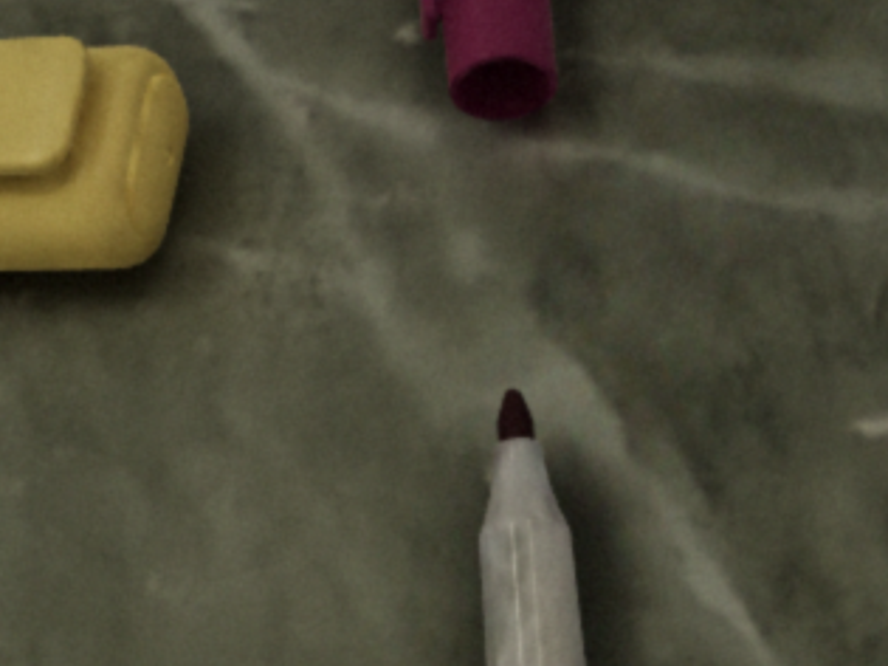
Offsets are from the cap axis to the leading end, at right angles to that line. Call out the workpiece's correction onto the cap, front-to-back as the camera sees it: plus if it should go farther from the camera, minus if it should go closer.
+2 mm

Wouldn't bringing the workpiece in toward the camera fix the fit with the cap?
No

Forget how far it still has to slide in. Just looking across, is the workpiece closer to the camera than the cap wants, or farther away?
closer

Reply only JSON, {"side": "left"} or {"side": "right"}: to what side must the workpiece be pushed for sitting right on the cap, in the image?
{"side": "right"}
